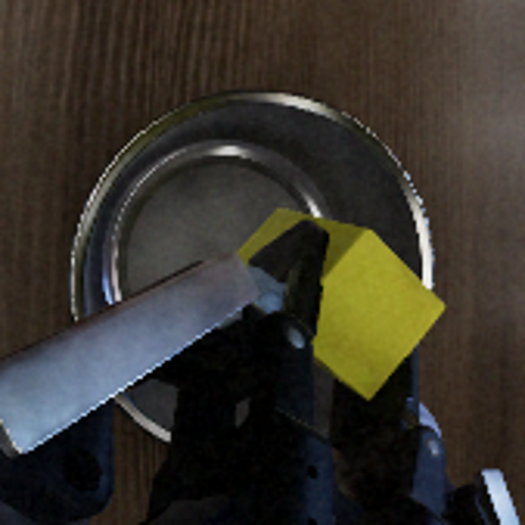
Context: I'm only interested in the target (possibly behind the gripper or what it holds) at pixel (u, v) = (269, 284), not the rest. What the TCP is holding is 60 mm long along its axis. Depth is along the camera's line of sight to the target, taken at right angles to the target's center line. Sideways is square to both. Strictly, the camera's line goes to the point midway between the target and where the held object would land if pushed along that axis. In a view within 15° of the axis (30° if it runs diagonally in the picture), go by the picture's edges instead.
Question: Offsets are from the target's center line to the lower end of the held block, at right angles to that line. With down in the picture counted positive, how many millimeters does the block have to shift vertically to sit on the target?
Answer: 4 mm

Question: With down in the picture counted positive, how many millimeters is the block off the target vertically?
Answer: -4 mm
